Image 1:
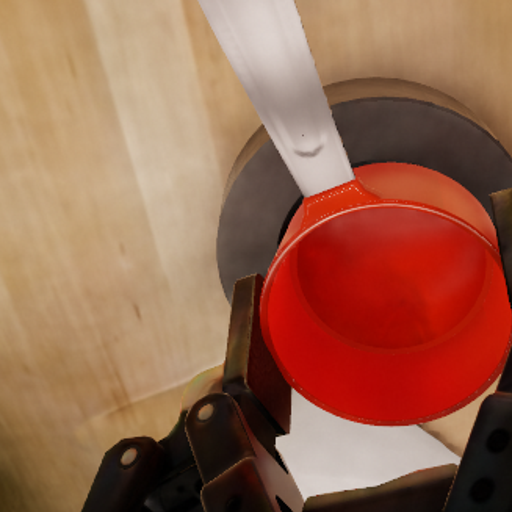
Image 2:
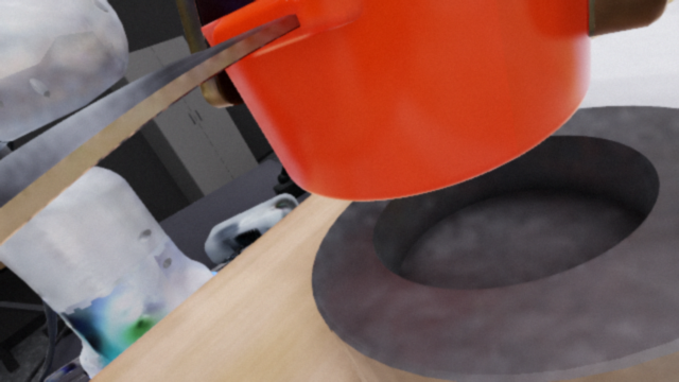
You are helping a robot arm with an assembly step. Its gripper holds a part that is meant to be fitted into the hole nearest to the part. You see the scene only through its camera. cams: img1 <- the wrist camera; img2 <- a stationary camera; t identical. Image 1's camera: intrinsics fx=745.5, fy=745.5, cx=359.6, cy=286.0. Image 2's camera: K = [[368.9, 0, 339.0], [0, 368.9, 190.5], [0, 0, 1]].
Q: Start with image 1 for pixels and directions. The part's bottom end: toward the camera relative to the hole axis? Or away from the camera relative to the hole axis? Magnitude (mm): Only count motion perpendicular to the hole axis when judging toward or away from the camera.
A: toward, 12.1 mm

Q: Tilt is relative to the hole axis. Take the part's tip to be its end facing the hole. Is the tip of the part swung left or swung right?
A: It's swung right.

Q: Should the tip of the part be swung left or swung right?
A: It should be swung left.

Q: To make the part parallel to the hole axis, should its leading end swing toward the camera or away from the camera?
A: toward

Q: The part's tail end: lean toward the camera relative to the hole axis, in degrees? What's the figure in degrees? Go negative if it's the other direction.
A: 5

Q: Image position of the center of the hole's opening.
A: (378, 255)

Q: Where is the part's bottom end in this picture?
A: (390, 265)

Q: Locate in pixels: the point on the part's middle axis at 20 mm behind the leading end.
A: (389, 299)

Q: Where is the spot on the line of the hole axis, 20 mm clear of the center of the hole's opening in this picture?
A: (387, 287)

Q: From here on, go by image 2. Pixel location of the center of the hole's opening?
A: (490, 197)

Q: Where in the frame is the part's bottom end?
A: (419, 114)

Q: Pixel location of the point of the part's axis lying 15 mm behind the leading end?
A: (397, 44)

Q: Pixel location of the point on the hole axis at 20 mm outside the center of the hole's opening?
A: (466, 125)

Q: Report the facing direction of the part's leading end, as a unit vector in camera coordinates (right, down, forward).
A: [0.38, 0.78, 0.49]

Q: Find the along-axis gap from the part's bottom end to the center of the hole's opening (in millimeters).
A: 29.1 mm

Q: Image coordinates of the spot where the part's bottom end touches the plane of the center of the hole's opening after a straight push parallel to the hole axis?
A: (462, 226)

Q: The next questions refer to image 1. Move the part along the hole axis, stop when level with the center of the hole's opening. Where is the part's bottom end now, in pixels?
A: (378, 220)

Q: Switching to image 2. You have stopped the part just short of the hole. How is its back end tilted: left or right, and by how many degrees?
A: Right, 4°
